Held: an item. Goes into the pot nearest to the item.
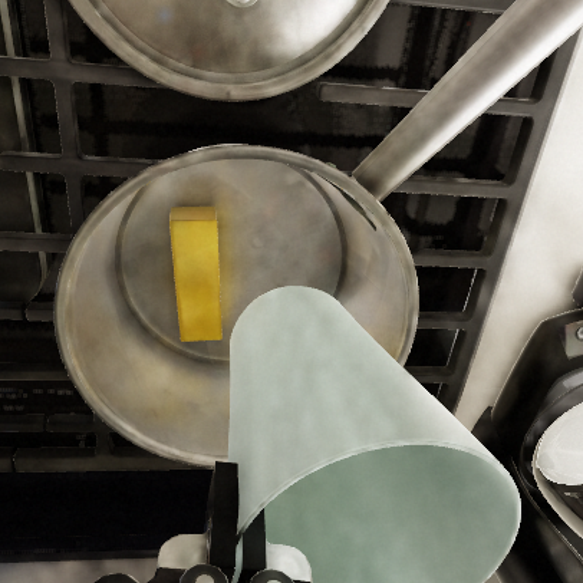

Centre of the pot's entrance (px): (242,336)
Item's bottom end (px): (289,339)
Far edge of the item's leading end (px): (297,386)
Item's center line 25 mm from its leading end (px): (301,367)
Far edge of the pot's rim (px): (269,459)
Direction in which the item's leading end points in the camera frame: [-0.17, -0.56, 0.81]
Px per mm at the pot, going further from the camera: 1.6
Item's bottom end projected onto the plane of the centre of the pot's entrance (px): (281,306)
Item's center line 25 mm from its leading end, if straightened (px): (297,368)

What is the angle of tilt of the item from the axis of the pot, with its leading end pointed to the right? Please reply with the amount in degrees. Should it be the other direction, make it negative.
-4

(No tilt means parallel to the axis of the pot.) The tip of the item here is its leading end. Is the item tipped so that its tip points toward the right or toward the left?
Its tip points toward the left.

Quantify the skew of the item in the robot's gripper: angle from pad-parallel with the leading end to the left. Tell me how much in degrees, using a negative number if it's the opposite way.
7

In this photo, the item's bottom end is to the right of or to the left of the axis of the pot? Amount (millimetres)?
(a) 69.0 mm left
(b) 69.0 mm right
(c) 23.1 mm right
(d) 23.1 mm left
c

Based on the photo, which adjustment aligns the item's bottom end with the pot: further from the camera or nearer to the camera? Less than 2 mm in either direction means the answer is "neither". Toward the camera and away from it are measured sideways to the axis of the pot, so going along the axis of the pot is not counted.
Further

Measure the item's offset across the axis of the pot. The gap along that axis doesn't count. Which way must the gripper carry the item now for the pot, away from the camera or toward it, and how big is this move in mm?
Away from the camera, 13.8 mm.
